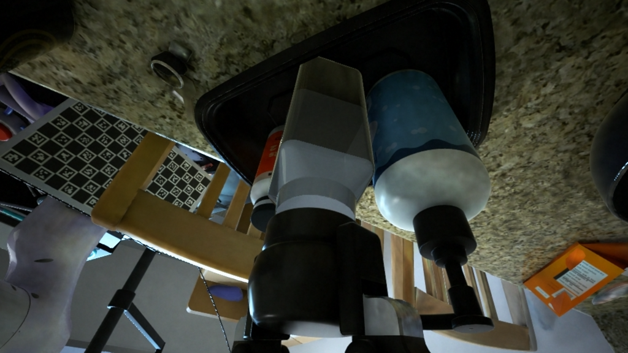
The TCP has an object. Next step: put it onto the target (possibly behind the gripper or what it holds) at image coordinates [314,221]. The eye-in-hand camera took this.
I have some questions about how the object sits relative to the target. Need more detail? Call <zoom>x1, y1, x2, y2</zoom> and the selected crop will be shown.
<zoom>210, 130, 410, 330</zoom>
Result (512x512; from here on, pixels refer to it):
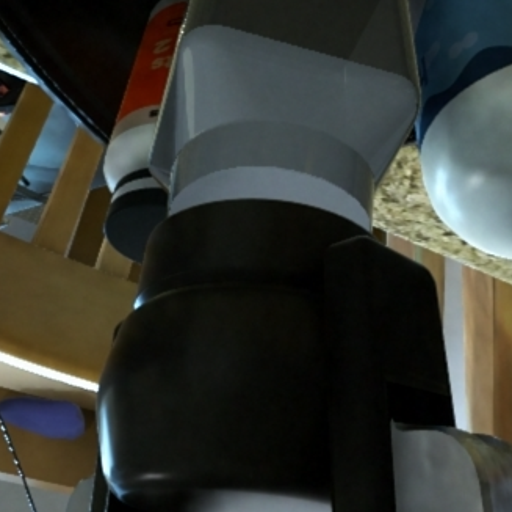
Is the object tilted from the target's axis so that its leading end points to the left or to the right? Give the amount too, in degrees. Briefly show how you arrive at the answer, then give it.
Leading end at (267, 261)
30 mm back along its center line: (253, 426)
If it were straight, that would be at (253, 422)
The difference has a component of 0.0 px to the left
At about 6.06 px/mm, that's 0.0 / 6.06 = 0.0 mm
Its back end leans asin(0.0 / 30) = 0° that way
Final answer: 0°
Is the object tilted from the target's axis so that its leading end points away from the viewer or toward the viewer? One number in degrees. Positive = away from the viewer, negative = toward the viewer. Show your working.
If it were straight, the object would be seen about 59° from end-on
It's seen about 63° from end-on
Its back end leans 63 - 59 = 4° away from the viewer, so its leading end points toward the viewer
Final answer: -4
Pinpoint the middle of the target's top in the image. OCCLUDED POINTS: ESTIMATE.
(267, 233)
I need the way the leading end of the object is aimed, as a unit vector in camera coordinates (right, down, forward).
[0.08, -0.77, 0.63]
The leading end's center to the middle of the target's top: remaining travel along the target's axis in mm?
6.4 mm
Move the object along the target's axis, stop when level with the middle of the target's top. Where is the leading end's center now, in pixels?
(269, 233)
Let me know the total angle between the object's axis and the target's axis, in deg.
4°
